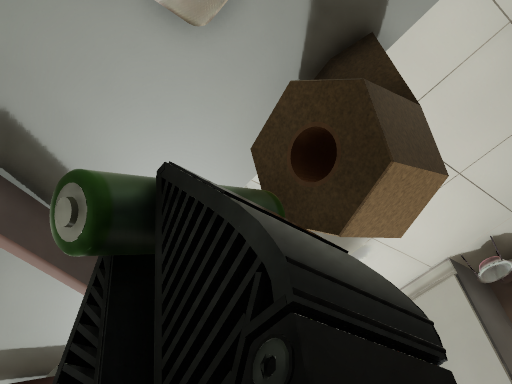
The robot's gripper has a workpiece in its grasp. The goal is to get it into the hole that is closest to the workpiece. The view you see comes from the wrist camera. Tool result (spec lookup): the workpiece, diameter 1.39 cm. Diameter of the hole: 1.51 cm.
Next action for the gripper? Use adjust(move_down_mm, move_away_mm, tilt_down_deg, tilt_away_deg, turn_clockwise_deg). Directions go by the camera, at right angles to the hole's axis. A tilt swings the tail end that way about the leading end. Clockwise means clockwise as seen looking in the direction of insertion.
adjust(-18.0, 4.8, 0, 2, 0)
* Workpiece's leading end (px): (263, 220)
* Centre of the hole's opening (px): (312, 154)
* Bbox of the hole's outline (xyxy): [290, 126, 336, 182]
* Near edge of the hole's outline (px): (336, 156)
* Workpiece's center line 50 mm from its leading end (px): (64, 211)
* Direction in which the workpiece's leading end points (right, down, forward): [0.64, 0.07, 0.77]
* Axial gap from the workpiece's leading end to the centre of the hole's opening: 22 mm
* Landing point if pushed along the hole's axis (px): (318, 223)
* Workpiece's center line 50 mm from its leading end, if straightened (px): (59, 209)
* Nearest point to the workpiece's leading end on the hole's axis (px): (258, 142)
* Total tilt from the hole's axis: 2°
